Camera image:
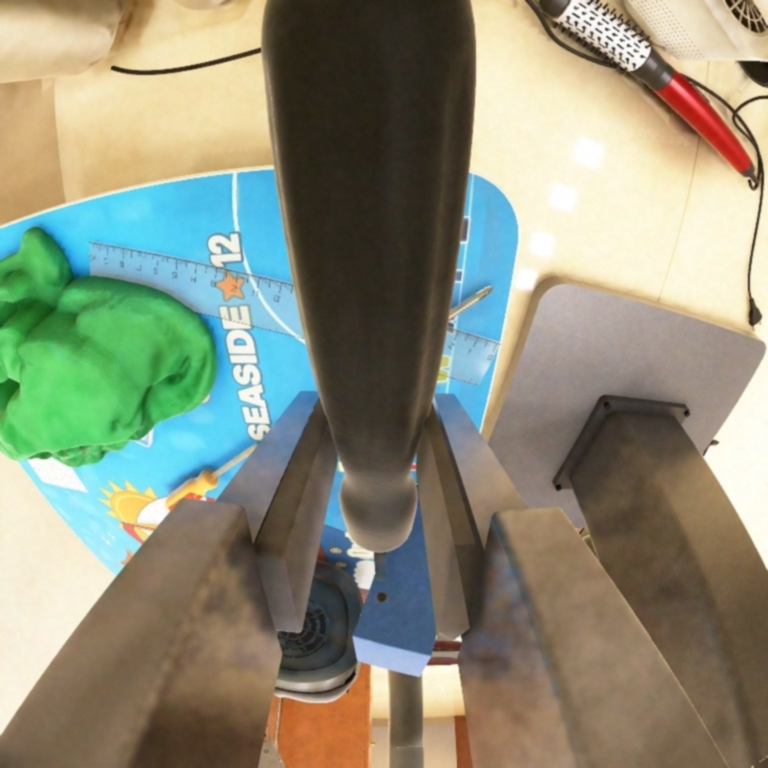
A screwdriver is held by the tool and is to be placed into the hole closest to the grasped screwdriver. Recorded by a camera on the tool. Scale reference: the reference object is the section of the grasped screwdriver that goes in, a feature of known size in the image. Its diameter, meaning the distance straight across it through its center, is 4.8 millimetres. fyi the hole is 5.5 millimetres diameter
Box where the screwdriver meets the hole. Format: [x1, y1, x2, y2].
[330, 520, 430, 620]
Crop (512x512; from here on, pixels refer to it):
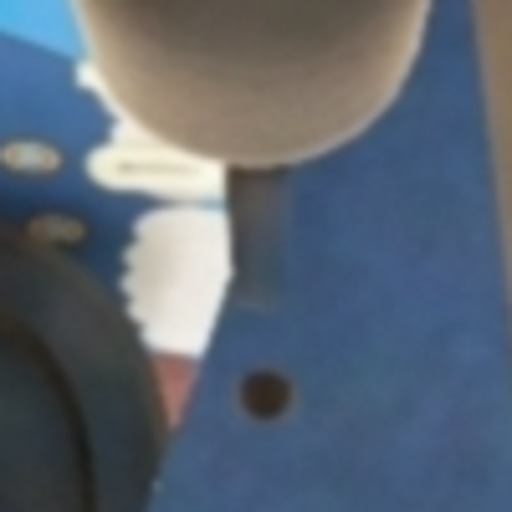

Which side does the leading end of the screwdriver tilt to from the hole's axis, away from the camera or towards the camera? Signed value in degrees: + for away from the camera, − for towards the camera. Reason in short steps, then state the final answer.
Leading end at (262, 307)
50 mm back along its center line: (258, 146)
If it were straight, that would be at (270, 5)
The difference has a component of 132.3 px towards the camera
At about 12.49 px/mm, that's 132.3 / 12.49 = 10.6 mm
Its back end leans asin(10.6 / 50) = 12° that way, so its leading end points away from the camera
Answer: 12

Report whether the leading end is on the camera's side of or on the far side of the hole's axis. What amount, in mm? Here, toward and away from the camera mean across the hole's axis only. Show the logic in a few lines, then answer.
Leading end at (262, 307), hole at (265, 394)
Gap along the axis ≈ 25.1 mm
Pushed straight in, it lands at (259, 409)
Its miss has a component of 14.6 px towards the camera
Scale that way ≈ 8.98 px/mm
Offset = 14.6 / 8.98 = 1.6 mm
Answer: Camera's side, 1.6 mm
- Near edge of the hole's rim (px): (265, 419)
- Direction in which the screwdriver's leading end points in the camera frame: [0.00, 0.66, 0.75]
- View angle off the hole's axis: 22°
